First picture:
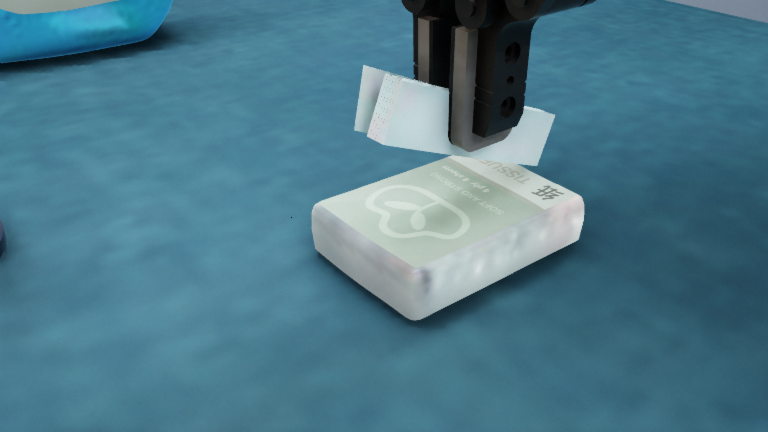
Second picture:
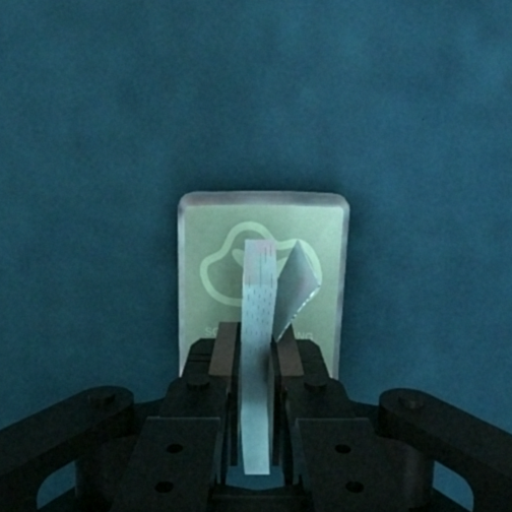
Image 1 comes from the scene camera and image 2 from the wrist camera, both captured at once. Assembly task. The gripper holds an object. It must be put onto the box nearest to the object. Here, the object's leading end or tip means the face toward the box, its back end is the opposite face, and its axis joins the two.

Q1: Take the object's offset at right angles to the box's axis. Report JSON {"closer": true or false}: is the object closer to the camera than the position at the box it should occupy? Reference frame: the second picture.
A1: {"closer": false}
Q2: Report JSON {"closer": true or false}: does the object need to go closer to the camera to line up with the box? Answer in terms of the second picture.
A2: {"closer": true}
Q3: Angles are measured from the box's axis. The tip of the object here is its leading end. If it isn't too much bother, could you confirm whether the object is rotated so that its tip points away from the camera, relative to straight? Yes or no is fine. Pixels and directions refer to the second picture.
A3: No
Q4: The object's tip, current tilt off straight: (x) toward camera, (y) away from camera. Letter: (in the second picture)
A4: x
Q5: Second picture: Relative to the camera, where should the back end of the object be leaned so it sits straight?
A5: Toward the camera
